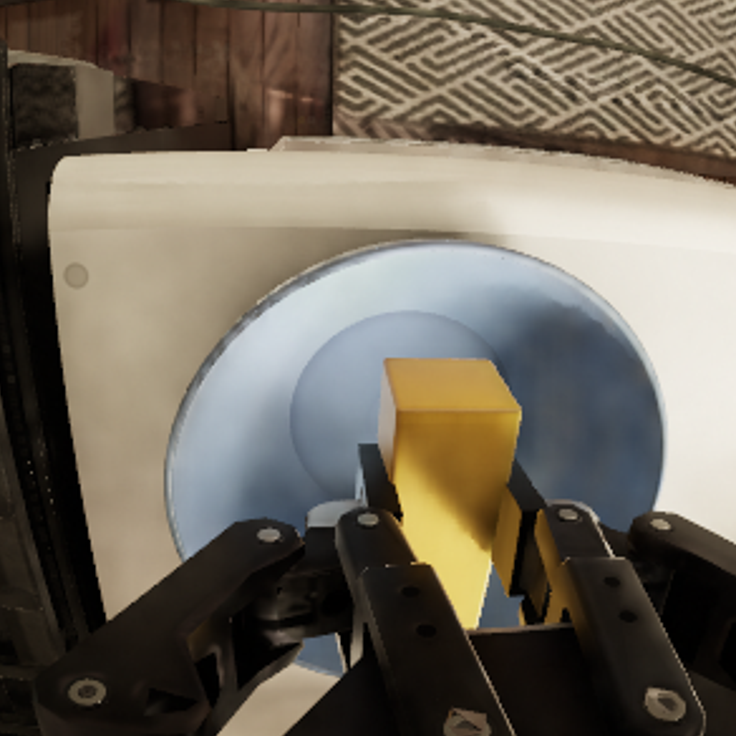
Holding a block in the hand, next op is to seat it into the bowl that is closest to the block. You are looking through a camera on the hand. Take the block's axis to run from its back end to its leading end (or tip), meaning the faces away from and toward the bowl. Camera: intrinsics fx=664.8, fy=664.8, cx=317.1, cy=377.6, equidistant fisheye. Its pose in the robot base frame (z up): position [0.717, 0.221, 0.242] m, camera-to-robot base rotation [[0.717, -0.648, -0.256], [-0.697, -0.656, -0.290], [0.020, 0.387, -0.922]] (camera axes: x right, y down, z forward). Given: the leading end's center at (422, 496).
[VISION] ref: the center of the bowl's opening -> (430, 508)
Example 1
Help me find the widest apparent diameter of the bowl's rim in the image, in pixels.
496 px

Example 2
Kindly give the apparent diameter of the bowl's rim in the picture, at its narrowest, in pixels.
418 px

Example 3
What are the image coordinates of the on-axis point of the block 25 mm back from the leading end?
(437, 555)

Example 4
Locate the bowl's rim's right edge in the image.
(663, 430)

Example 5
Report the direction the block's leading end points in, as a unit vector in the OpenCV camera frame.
[-0.02, -0.42, 0.91]

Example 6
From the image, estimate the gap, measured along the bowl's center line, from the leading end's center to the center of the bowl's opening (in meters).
0.0252 m

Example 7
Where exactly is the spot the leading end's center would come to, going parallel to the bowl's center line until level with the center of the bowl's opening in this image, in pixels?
(409, 451)

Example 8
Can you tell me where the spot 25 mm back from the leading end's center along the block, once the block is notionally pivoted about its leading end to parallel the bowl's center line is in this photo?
(438, 552)

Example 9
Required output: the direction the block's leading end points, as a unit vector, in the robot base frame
[0.02, 0.03, -1.00]

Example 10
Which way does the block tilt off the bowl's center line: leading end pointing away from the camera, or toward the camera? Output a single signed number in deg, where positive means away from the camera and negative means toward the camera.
-2

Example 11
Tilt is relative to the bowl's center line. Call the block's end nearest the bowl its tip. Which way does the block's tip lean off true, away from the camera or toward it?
Toward

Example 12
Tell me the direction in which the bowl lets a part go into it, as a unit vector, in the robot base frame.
[0.00, 0.00, -1.00]

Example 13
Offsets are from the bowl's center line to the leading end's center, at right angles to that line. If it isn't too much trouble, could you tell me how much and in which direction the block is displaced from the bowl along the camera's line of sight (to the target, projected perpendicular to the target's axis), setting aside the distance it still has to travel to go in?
22.6 mm toward the camera

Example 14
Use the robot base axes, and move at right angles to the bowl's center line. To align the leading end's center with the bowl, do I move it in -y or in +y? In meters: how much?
-y, 0.0209 m

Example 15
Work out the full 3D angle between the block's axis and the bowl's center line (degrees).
2°
